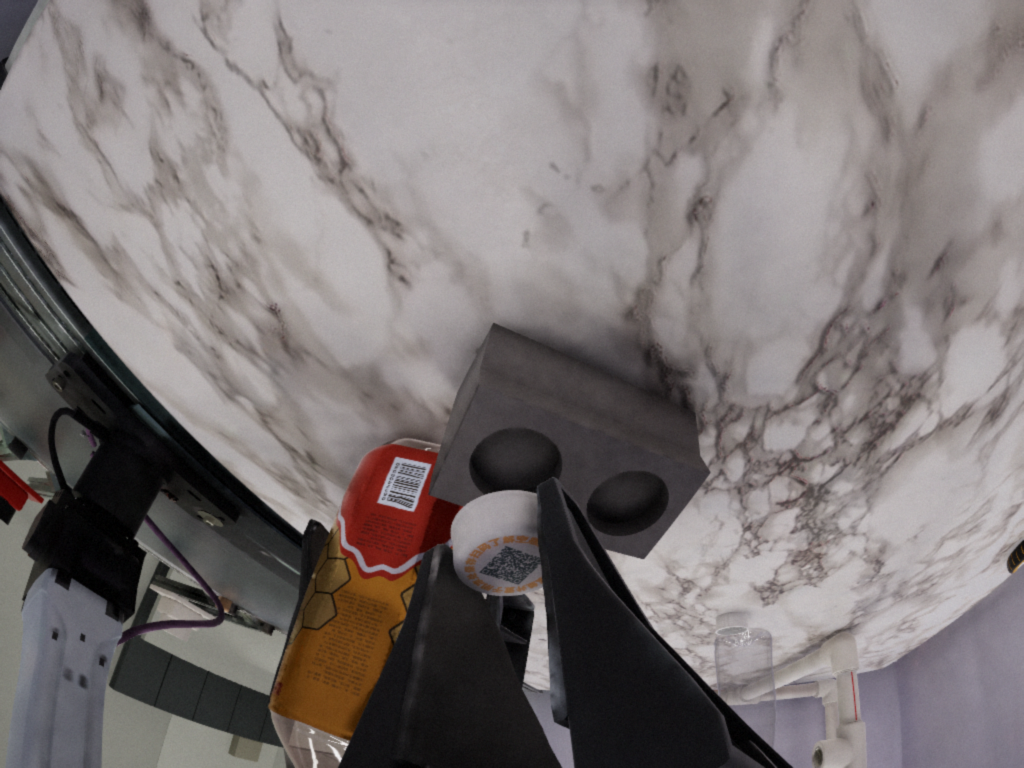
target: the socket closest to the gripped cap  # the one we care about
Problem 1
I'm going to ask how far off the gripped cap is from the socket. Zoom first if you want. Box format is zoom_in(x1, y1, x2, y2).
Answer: zoom_in(340, 330, 620, 610)
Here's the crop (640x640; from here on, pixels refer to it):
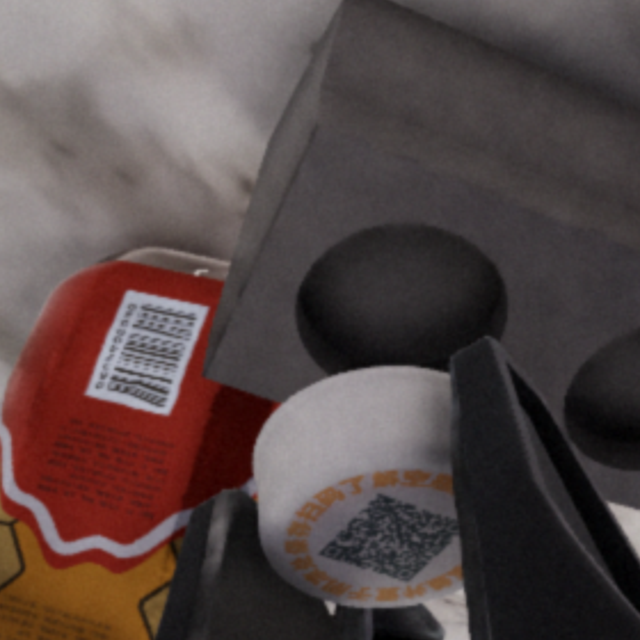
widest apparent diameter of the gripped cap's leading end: 259 px
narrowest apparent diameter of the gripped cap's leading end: 170 px
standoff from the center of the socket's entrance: 3.57 cm
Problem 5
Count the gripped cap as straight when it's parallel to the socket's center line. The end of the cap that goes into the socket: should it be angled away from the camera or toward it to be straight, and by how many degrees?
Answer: Away from the camera, 6°
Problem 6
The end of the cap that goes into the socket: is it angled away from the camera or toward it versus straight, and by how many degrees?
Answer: Toward the camera, 6°
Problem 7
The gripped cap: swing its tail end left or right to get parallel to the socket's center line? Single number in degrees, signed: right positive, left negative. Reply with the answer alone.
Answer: -4
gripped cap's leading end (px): [383, 457]
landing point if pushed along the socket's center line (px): [377, 290]
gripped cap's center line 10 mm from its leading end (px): [391, 522]
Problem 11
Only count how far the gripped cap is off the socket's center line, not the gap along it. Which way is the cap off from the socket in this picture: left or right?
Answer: left
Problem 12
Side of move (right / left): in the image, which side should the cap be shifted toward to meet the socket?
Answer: Right
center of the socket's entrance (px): [402, 314]
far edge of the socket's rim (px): [405, 396]
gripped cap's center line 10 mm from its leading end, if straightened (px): [385, 516]
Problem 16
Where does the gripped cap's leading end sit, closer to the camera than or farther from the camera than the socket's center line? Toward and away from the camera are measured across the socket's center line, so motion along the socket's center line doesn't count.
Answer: closer
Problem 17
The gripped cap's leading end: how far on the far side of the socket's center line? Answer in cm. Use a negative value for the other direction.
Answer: -0.46
